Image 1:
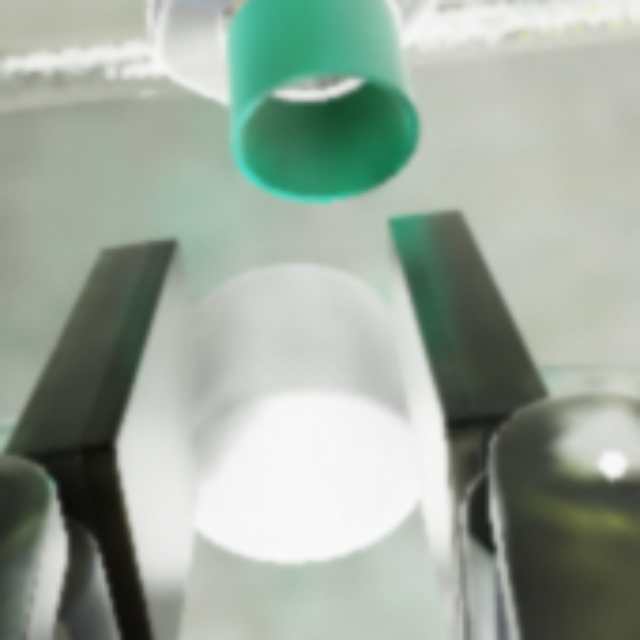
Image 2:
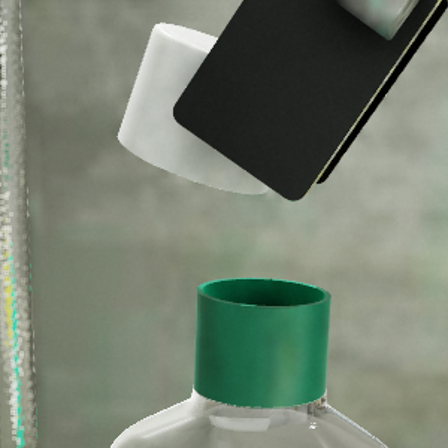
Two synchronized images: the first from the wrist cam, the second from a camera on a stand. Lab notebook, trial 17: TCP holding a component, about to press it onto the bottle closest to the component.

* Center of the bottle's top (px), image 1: (326, 141)
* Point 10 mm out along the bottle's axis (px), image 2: (267, 227)
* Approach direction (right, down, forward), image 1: [-0.09, -0.78, 0.62]
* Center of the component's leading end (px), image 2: (194, 163)
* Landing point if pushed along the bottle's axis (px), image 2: (191, 276)
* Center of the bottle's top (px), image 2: (264, 291)

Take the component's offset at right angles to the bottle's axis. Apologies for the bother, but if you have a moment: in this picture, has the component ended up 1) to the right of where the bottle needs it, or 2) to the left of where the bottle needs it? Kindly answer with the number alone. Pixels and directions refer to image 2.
2

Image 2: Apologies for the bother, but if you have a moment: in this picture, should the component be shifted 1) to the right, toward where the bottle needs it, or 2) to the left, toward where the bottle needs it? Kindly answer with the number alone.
1

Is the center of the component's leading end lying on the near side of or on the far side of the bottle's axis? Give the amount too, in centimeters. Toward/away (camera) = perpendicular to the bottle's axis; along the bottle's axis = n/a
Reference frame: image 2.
0.9 cm to the far side

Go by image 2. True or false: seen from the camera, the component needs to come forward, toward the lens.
True
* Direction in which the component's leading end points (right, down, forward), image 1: [-0.09, -0.56, 0.82]

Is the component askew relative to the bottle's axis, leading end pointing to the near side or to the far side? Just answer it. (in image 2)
Far side

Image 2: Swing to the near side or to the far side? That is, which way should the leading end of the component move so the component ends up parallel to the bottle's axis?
Near side
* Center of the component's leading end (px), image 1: (289, 352)
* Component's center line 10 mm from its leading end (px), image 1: (297, 420)
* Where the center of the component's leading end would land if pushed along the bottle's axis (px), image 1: (276, 222)
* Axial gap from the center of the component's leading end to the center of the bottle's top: 1.8 cm

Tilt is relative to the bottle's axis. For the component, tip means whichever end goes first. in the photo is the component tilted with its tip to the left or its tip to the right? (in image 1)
left

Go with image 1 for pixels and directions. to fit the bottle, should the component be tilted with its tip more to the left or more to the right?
right
